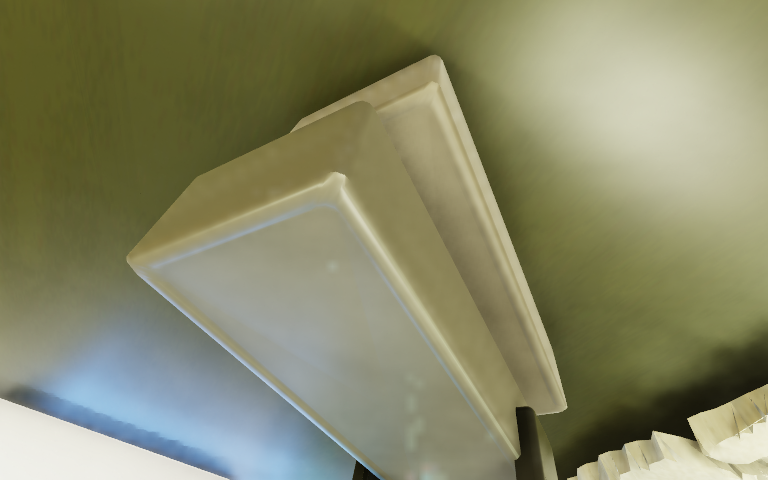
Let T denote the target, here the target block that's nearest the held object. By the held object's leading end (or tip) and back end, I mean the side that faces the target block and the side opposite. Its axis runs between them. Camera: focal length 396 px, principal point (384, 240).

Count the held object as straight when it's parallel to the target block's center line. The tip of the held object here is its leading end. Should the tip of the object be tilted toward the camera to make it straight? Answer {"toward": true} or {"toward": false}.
{"toward": false}
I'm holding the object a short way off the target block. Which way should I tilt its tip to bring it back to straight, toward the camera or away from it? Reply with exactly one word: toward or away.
away
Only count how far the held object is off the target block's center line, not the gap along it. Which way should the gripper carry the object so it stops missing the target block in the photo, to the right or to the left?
It should carry it to the right.
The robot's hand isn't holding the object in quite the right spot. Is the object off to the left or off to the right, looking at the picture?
It's off to the left.
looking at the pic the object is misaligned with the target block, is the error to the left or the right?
to the left
